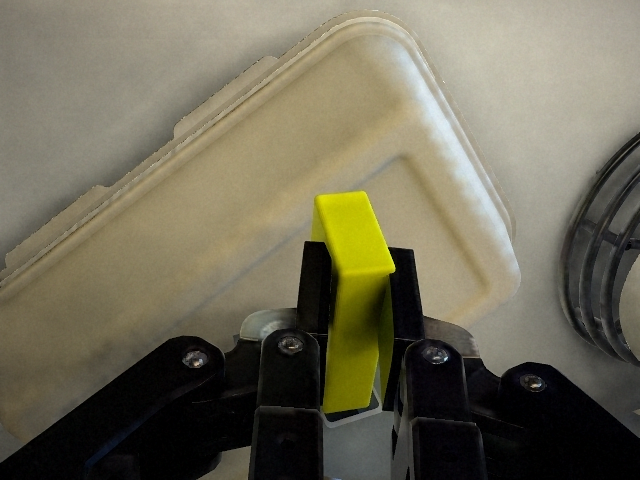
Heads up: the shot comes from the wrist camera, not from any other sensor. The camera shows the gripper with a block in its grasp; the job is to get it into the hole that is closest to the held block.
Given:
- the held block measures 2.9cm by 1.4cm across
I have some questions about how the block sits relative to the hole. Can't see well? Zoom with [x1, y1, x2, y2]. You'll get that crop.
[210, 180, 490, 460]
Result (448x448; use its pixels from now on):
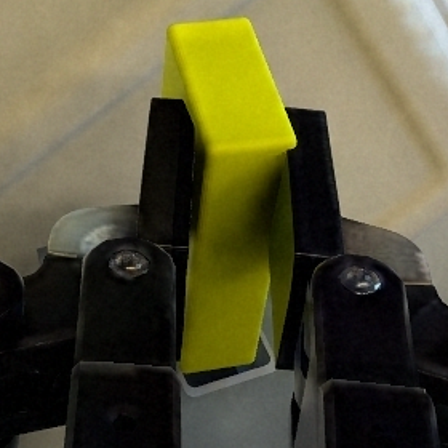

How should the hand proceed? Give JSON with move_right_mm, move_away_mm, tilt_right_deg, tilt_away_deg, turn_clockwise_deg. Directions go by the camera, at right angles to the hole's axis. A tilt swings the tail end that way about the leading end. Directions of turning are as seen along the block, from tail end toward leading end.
{"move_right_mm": 0.0, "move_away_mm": 1.5, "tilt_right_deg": 0, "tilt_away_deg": -4, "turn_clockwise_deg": -9}

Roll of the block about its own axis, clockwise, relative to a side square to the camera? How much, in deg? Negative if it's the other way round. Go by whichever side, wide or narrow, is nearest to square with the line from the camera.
-19.3

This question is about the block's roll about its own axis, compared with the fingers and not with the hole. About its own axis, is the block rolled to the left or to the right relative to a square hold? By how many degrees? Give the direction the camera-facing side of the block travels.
right, 14.9 degrees

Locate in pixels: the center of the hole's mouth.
(199, 306)

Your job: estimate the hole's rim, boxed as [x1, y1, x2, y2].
[131, 230, 273, 389]

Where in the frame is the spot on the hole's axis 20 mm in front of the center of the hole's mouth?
(207, 243)

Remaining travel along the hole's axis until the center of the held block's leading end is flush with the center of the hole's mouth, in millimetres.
2.3 mm

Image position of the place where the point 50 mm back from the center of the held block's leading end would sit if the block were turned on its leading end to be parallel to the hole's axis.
(221, 130)

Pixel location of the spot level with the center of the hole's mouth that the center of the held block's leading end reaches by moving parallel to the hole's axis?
(198, 312)
